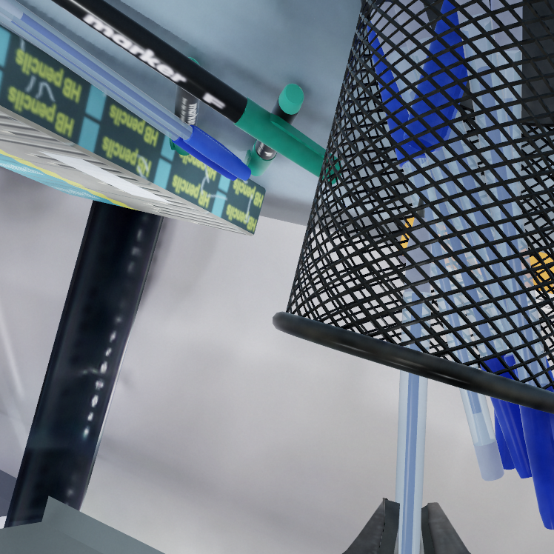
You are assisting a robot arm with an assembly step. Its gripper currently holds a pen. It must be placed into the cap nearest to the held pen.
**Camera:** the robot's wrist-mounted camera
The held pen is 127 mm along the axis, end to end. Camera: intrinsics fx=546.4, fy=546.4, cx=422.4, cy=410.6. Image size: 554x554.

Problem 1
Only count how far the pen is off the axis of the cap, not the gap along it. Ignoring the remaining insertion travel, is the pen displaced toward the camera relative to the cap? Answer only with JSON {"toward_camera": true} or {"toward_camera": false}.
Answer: {"toward_camera": false}

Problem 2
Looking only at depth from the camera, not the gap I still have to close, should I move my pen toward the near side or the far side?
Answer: Toward the near side.

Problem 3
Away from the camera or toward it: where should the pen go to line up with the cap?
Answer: Toward it

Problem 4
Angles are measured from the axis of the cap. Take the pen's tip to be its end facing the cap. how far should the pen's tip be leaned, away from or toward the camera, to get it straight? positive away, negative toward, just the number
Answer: -1.6°

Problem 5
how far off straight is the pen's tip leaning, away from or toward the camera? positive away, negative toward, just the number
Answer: +1.6°

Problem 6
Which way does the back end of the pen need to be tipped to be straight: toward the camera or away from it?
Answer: The back end needs to be tipped away from the camera.

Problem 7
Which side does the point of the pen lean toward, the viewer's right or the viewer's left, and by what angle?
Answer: The viewer's left, 14.1°

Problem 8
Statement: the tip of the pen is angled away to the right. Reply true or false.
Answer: false

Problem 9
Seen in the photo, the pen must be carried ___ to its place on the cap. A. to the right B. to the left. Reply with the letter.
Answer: B

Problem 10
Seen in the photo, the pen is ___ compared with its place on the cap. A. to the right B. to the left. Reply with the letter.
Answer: A
